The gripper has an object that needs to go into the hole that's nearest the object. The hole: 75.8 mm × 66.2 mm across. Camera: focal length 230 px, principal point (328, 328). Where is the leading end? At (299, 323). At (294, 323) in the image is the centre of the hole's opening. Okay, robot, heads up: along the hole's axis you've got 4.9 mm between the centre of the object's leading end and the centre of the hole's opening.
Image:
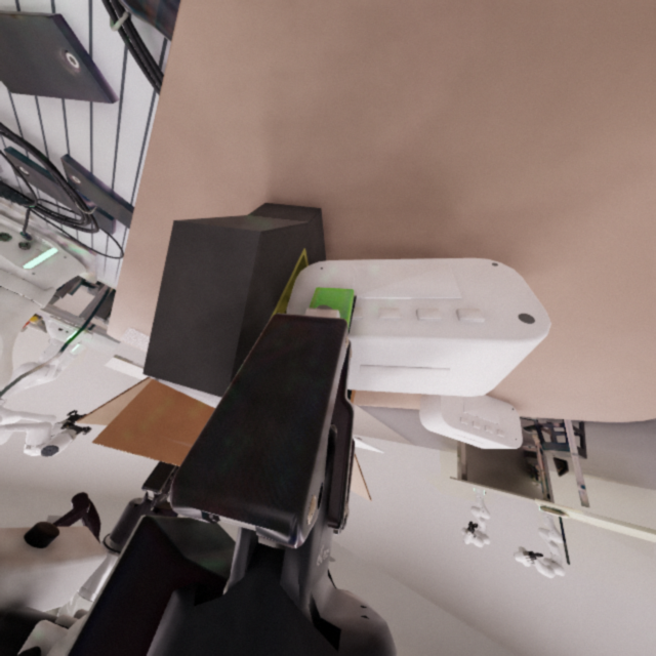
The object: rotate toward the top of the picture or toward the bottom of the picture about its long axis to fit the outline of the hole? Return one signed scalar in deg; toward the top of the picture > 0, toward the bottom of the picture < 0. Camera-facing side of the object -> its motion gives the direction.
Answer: -9
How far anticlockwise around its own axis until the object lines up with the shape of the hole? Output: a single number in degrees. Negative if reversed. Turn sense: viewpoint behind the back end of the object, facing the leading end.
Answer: 9
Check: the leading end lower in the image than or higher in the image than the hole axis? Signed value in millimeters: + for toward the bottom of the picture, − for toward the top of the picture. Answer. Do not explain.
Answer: -1
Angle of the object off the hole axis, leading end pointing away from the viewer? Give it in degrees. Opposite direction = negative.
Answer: -4
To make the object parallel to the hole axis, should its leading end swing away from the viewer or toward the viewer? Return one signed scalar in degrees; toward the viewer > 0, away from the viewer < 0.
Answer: -4
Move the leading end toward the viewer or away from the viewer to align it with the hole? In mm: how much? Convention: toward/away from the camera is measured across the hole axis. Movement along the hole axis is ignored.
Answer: Can't tell exactly from this view: probably between 2 mm away and 12 mm away. A closer look or another angle would help.
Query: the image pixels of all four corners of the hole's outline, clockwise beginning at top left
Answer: (304, 253), (315, 309), (286, 386), (258, 348)
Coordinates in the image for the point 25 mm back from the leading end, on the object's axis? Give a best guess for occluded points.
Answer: (333, 324)
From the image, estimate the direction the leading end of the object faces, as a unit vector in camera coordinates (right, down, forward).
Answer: [-0.99, -0.02, 0.13]
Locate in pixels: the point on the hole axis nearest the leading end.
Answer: (300, 325)
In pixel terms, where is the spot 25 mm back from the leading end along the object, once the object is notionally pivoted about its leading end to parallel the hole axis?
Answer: (332, 330)
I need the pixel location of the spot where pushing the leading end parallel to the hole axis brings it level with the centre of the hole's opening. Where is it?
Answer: (293, 322)
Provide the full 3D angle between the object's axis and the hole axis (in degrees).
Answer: 11
